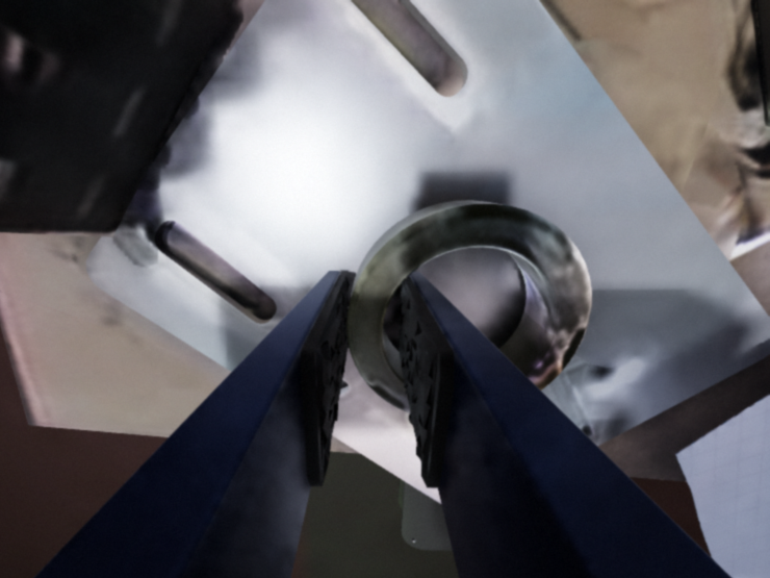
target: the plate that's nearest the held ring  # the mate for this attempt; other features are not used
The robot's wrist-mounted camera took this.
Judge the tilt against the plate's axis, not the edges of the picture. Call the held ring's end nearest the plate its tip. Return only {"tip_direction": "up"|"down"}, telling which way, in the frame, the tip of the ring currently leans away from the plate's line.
{"tip_direction": "up"}

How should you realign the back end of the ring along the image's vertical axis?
Tilt it up

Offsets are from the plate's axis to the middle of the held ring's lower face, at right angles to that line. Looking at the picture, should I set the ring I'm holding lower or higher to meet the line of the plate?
higher
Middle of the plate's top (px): (438, 300)
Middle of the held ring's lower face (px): (452, 309)
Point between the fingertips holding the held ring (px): (373, 312)
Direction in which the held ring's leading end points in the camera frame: [0.00, -0.39, 0.92]
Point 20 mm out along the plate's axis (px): (454, 321)
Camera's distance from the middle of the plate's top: 10.0 cm
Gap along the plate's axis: 5.3 mm
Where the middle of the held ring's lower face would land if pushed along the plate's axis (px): (448, 304)
